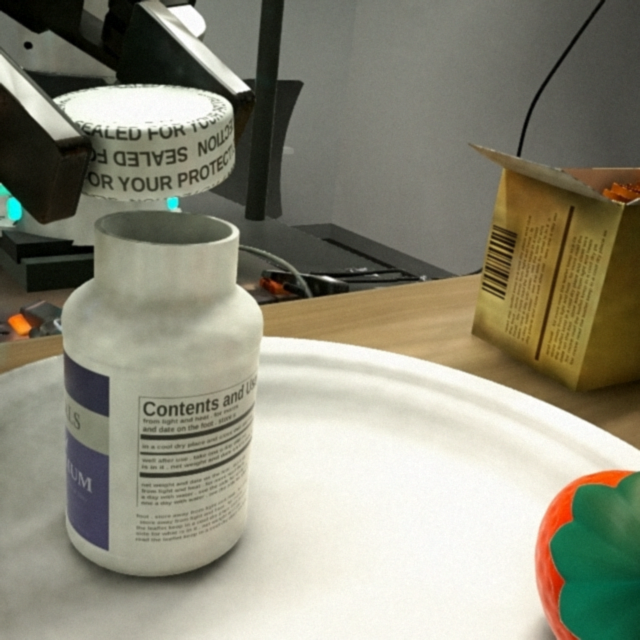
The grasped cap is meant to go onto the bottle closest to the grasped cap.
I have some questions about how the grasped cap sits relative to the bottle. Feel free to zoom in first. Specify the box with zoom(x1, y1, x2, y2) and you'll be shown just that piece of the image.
zoom(0, 10, 320, 330)
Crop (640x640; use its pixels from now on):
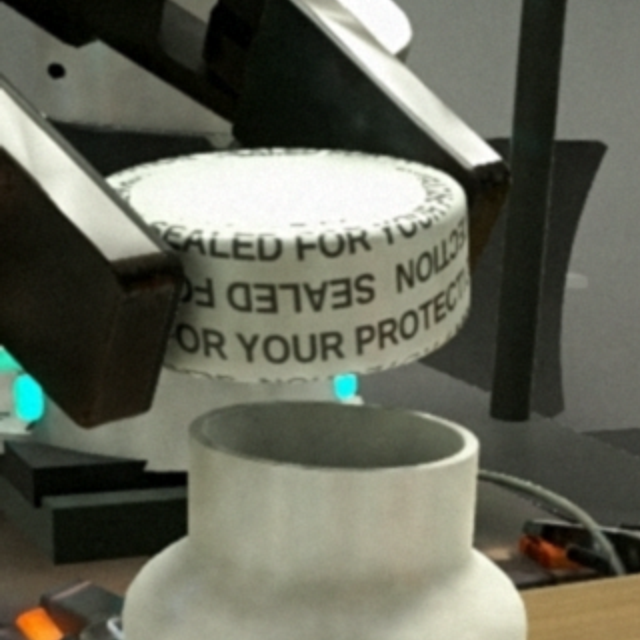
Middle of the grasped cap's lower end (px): (291, 325)
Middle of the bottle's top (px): (336, 432)
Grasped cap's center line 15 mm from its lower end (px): (279, 189)
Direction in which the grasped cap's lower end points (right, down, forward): [-0.03, 0.87, 0.50]
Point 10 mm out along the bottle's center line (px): (339, 343)
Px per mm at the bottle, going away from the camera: 2.2
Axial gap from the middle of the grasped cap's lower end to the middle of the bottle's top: 11.0 mm
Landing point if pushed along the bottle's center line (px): (289, 421)
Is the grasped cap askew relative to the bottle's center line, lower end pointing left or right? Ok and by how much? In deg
Right, 6°
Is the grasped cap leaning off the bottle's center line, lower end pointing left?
No
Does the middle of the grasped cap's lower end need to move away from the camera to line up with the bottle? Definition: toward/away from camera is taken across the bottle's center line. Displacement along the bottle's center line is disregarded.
No
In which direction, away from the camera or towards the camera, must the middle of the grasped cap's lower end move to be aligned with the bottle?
Towards
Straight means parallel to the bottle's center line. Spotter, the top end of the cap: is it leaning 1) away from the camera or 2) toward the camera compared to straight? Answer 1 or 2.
2
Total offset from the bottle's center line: 6.4 mm
